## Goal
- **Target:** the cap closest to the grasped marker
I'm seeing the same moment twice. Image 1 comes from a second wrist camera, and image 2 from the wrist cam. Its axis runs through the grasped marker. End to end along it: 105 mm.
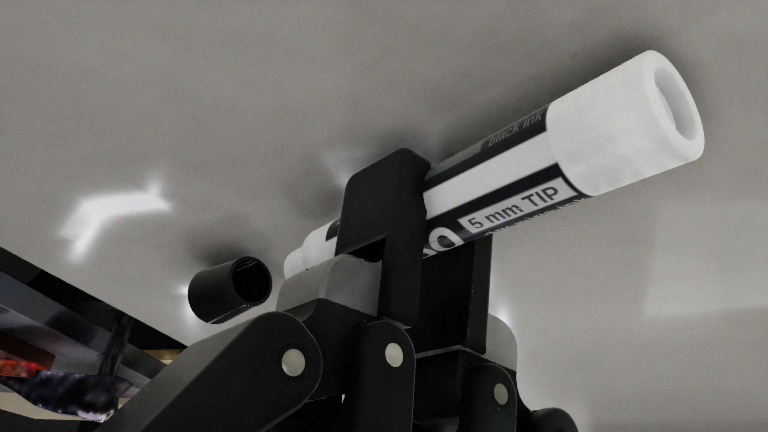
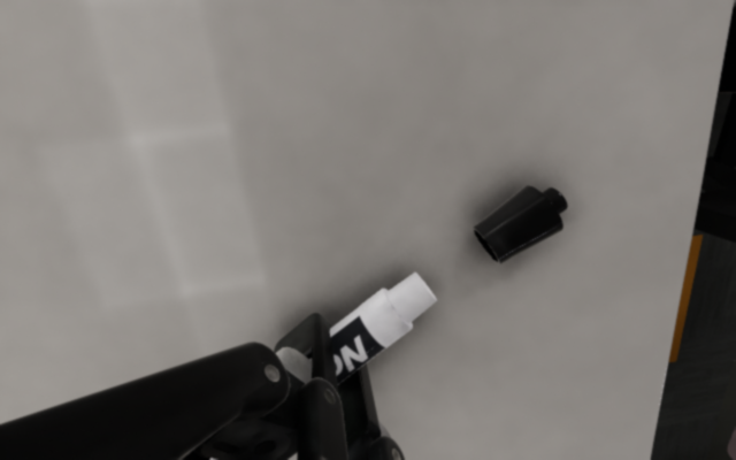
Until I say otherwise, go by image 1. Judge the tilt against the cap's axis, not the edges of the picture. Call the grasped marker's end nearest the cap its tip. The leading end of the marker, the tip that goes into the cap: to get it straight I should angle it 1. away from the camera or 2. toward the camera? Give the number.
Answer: 2
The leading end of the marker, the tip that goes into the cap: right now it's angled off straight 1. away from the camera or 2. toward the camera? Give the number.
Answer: 1
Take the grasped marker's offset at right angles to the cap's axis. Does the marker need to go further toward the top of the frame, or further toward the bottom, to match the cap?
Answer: Further toward the top
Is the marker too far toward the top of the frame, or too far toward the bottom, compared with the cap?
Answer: Too far toward the bottom
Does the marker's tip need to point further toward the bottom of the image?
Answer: No
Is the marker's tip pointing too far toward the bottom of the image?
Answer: Yes
